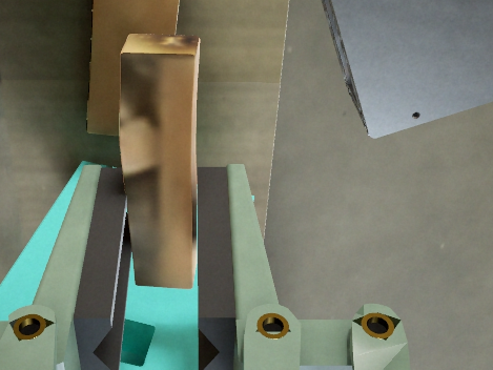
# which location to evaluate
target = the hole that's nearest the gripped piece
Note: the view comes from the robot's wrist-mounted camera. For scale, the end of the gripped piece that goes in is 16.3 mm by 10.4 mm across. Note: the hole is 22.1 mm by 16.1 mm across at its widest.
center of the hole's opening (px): (113, 337)
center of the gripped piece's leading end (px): (166, 275)
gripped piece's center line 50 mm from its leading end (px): (160, 124)
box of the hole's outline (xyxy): [68, 309, 157, 367]
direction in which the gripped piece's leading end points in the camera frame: [0.01, 0.84, 0.54]
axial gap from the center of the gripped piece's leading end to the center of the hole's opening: 25.0 mm
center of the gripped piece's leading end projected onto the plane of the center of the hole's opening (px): (160, 339)
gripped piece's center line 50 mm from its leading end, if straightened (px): (182, 120)

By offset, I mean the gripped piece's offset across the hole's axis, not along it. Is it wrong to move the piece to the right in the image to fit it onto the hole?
Yes

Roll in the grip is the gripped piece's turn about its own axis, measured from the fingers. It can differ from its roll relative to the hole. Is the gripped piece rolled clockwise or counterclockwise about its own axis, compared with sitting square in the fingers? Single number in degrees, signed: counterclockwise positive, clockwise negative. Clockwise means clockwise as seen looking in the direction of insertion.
-8

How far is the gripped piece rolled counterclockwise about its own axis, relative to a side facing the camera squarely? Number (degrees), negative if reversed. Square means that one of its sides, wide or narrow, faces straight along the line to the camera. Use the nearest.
-12

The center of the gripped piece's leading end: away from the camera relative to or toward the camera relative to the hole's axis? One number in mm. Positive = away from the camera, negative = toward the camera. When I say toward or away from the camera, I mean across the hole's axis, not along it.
0.3

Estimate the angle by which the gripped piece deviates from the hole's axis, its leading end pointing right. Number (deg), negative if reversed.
6

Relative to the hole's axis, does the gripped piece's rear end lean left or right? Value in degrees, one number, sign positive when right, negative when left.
-6

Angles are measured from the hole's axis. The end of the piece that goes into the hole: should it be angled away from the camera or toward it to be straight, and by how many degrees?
Toward the camera, 3°

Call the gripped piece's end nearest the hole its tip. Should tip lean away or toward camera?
toward
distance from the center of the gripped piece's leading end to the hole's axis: 13.5 mm
